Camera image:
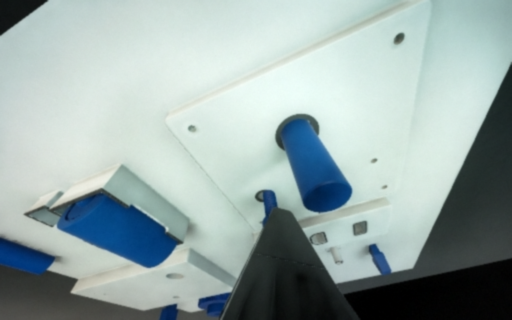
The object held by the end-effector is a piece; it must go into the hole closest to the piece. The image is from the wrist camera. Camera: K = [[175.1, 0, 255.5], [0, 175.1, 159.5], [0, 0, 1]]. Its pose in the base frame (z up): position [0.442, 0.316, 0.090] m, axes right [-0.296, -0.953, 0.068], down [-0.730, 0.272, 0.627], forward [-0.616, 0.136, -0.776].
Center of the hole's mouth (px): (264, 196)
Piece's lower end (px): (268, 194)
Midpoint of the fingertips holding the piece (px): (275, 217)
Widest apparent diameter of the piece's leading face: 12 px
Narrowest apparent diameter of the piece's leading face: 9 px
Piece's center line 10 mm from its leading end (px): (270, 206)
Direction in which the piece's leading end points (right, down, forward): [-0.06, -0.58, 0.81]
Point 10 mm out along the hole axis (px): (266, 208)
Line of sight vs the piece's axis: 47 degrees

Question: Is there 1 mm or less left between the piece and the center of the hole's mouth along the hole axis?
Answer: Yes
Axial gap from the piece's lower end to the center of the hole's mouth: 0.7 mm
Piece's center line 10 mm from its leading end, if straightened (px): (271, 206)
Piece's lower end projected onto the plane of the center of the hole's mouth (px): (268, 193)

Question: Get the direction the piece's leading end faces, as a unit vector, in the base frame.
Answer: [-0.06, 0.01, -1.00]

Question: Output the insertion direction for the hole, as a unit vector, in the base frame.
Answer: [0.00, 0.00, -1.00]

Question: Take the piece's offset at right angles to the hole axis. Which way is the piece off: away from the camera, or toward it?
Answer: toward

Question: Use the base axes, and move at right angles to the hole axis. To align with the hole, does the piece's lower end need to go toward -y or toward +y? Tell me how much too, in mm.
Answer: +y, 3.3 mm
